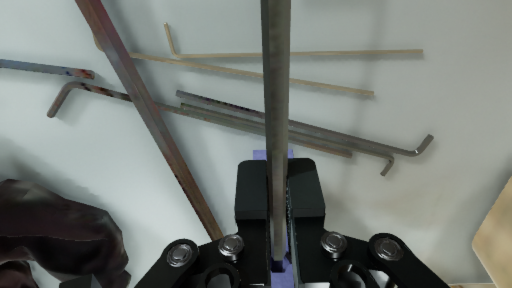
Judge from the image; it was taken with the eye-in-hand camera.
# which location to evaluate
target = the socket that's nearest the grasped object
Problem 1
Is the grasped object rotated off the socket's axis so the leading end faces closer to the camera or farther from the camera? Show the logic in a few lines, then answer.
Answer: Leading end at (277, 255)
50 mm back along its center line: (276, 138)
If it were straight, that would be at (281, 129)
The difference has a component of 8.1 px closer to the camera
At about 2.33 px/mm, that's 8.1 / 2.33 = 3.5 mm
Its back end leans asin(3.5 / 50) = 4° that way, so its leading end points farther from the camera
Answer: farther
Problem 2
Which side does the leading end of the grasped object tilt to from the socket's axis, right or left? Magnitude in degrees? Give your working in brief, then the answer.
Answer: Leading end at (277, 255)
50 mm back along its center line: (276, 138)
If it were straight, that would be at (281, 129)
The difference has a component of 4.6 px left
At about 4.25 px/mm, that's 4.6 / 4.25 = 1.1 mm
Its back end leans asin(1.1 / 50) = 1° that way, so its leading end points right
Answer: 1 deg right
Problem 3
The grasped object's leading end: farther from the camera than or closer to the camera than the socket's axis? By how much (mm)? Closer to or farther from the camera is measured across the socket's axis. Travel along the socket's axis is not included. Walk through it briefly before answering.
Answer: Leading end at (277, 255), socket at (277, 262)
Gap along the axis ≈ 4.3 mm
Pushed straight in, it lands at (277, 262)
Its miss has a component of 0.1 px farther from the camera
Scale that way ≈ 2.61 px/mm
Offset = 0.1 / 2.61 = 0.0 mm
Answer: 0.0 mm
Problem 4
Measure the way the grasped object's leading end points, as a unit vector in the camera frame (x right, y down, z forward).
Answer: [0.05, 0.77, 0.63]
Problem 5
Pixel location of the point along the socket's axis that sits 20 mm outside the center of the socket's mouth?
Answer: (279, 224)
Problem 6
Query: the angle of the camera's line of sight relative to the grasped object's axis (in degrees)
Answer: 31
